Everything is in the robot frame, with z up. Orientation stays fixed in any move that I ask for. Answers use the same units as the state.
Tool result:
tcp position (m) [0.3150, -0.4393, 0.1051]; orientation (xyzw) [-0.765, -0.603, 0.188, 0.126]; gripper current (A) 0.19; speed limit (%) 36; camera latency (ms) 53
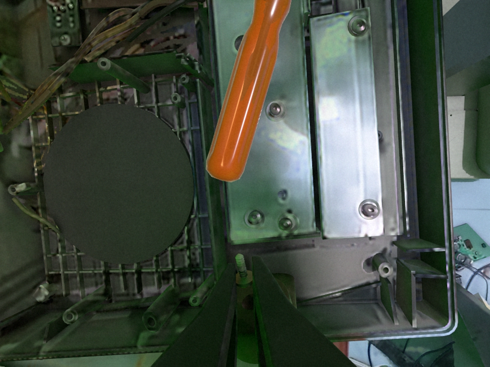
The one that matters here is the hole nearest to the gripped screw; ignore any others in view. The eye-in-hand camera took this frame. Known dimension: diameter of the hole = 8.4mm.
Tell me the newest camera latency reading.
53 ms
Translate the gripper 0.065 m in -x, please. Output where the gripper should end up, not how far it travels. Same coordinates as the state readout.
[0.2500, -0.4393, 0.1051]
